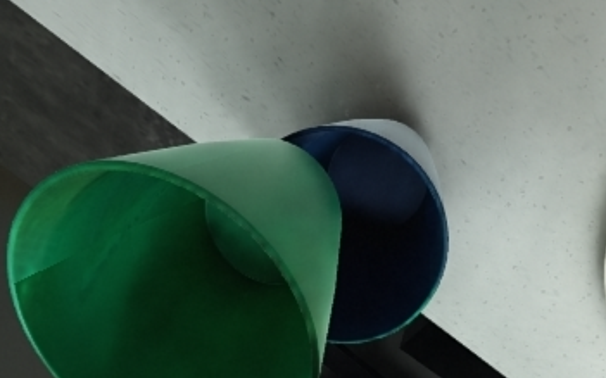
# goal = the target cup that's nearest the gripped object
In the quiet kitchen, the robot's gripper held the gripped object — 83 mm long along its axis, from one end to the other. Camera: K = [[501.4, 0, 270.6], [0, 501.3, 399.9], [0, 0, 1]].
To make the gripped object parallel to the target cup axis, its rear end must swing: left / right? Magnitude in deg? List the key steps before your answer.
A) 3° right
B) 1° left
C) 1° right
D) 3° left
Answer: Leading end at (270, 217)
50 mm back along its center line: (212, 280)
If it were straight, that would be at (208, 280)
The difference has a component of 4.3 px right
At about 3.27 px/mm, that's 4.3 / 3.27 = 1.3 mm
Its rear end leans asin(1.3 / 50) = 1° that way, so its leading end points left
Answer: B
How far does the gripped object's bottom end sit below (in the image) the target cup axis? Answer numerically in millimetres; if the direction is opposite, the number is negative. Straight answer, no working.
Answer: -9.1
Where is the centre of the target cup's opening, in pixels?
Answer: (331, 249)
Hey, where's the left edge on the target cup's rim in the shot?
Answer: (233, 234)
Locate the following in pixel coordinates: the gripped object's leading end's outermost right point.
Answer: (342, 226)
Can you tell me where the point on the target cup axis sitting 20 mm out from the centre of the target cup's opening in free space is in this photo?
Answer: (315, 273)
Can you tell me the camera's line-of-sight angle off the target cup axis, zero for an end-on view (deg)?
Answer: 27°
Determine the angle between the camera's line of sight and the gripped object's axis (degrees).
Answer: 28°
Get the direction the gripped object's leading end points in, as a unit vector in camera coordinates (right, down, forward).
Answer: [0.32, -0.61, 0.72]
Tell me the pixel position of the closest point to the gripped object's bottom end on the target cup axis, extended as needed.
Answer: (329, 251)
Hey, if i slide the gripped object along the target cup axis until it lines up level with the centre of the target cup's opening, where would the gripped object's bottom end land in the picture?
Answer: (272, 215)
